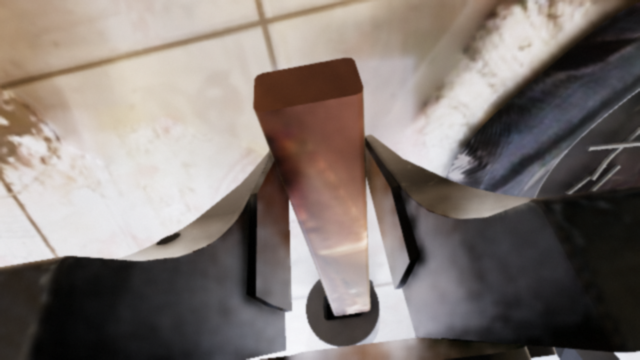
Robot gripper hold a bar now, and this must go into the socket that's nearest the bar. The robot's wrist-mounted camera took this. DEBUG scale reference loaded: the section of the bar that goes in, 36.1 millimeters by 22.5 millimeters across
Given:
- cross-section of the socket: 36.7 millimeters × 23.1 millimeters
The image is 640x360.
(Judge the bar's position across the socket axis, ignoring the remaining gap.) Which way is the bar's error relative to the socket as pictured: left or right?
Right
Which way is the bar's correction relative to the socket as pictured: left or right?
Left
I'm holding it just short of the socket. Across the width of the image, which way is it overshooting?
To the right.
